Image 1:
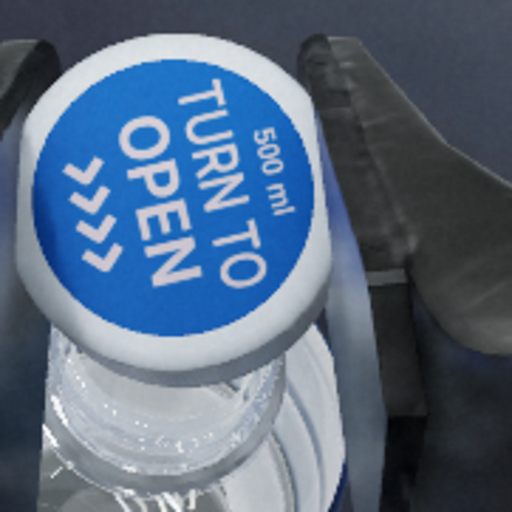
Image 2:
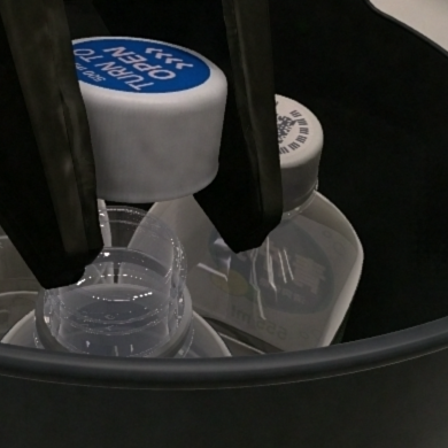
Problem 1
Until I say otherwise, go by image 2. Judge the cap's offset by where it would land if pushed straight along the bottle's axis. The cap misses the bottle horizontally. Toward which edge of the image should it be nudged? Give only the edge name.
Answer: left

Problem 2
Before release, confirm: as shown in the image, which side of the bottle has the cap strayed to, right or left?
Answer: Right

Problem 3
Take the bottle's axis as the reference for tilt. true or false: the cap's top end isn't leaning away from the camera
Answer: false

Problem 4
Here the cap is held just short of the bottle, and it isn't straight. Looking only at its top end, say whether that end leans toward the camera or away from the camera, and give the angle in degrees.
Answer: Away from the camera, 13.6°

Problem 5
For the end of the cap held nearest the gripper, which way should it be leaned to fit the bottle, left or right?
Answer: left

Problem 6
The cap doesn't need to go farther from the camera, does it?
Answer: Yes, it does.
